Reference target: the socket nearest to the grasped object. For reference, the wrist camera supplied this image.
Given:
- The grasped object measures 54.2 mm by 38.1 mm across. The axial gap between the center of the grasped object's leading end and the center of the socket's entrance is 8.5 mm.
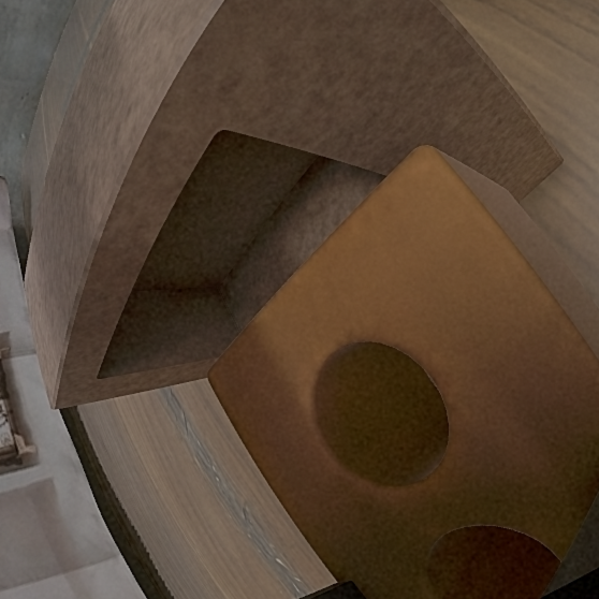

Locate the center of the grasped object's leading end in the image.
(358, 273)
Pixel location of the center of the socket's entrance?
(238, 283)
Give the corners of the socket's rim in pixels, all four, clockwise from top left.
(219, 127), (407, 182), (251, 350), (95, 379)
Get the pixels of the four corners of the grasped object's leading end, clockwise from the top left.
(422, 136), (502, 184), (329, 337), (202, 373)
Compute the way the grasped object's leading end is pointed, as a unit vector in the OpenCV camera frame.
[-0.56, -0.80, 0.23]
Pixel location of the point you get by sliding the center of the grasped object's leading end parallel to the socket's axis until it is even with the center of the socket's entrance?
(334, 236)
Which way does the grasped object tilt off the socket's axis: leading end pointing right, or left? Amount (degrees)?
Left, 1°
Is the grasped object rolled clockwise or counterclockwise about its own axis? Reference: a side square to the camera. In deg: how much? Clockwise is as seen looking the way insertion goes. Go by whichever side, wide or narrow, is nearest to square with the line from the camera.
Counterclockwise, 29°
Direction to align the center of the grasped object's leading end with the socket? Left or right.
Left
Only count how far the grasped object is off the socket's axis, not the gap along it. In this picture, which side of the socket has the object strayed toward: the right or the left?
It has strayed toward the right.
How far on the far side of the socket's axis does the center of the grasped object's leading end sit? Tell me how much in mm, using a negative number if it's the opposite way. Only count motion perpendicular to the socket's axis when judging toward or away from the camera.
3.3
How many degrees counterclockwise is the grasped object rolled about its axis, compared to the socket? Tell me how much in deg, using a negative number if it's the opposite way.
-1
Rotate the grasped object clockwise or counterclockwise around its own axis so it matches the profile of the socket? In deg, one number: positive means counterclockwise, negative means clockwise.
1
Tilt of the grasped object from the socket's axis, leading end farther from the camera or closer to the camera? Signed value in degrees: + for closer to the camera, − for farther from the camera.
3
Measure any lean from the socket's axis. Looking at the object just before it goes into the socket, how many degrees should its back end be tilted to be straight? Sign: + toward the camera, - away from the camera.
+3°
